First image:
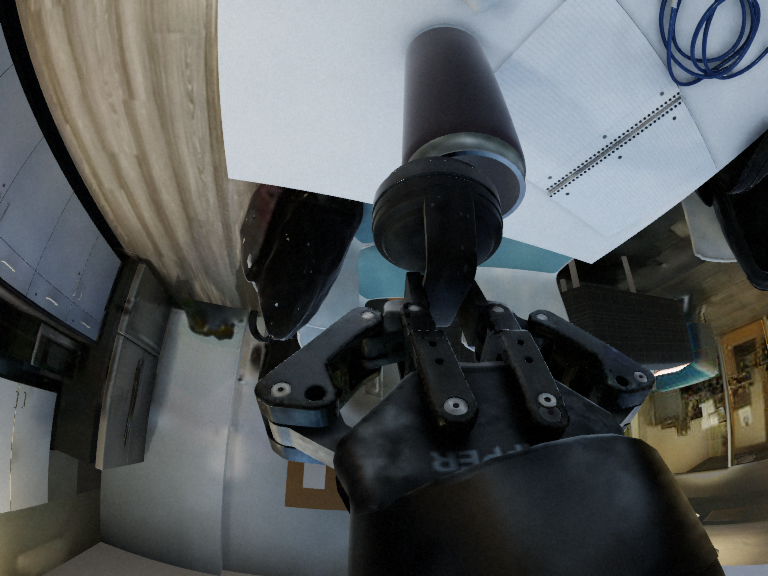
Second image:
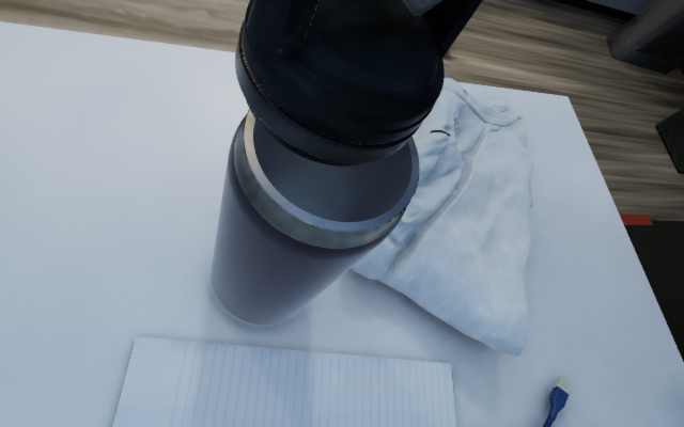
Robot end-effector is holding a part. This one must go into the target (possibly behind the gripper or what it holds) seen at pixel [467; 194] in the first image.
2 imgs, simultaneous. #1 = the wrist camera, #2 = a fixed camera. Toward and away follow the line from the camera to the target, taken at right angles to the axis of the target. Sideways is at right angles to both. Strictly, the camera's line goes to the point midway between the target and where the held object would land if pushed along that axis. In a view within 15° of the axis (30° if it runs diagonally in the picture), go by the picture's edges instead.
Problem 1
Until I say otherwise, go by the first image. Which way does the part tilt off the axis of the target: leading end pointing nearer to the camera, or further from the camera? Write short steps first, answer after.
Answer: If it were straight, the part would be seen about 49° from end-on
It's seen about 46° from end-on
Its rear end leans 49 - 46 = 3° nearer to the camera, so its leading end points further from the camera
Answer: Further
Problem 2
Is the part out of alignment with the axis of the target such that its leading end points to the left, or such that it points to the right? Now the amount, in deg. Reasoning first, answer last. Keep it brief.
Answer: Leading end at (436, 199)
50 mm back along its center line: (439, 266)
If it were straight, that would be at (438, 269)
The difference has a component of 0.9 px to the right
At about 1.84 px/mm, that's 0.9 / 1.84 = 0.5 mm
Its rear end leans asin(0.5 / 50) = 1° that way, so its leading end points to the left
Answer: Left, 1°
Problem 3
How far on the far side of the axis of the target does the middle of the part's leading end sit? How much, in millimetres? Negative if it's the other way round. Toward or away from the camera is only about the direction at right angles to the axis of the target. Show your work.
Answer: The first image: leading end at (436, 199), target at (467, 194)
The second image: leading end at (325, 95), target at (337, 145)
Let g be the gap along the axis, d the offset away from the first image's camera, and s the offset to the right in the first image
s ≈ -19.9 mm
In the first image it looks 1.0 mm out along the axis: 0.75 g + 0.66 d + 0.04 s = 1.0
In the second image it looks 15.6 mm out along the axis: 0.62 g - 0.69 d - 0.37 s = 15.6
Solving: g = 7.2 mm, d = -5.5 mm
Answer: -5.5
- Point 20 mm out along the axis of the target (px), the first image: (469, 219)
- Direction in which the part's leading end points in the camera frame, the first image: [0.06, -0.87, 0.48]
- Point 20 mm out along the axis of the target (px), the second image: (354, 117)
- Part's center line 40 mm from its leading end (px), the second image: (365, 17)
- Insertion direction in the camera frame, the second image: [-0.32, 0.40, 0.86]
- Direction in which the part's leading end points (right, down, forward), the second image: [-0.37, 0.42, 0.83]
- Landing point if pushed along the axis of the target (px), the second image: (320, 105)
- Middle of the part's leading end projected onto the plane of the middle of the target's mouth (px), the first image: (435, 191)
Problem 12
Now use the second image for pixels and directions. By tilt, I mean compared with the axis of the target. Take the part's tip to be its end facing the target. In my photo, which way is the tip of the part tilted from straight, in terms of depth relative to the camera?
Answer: Toward the camera
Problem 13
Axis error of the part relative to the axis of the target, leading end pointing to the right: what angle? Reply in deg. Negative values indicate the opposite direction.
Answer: -2
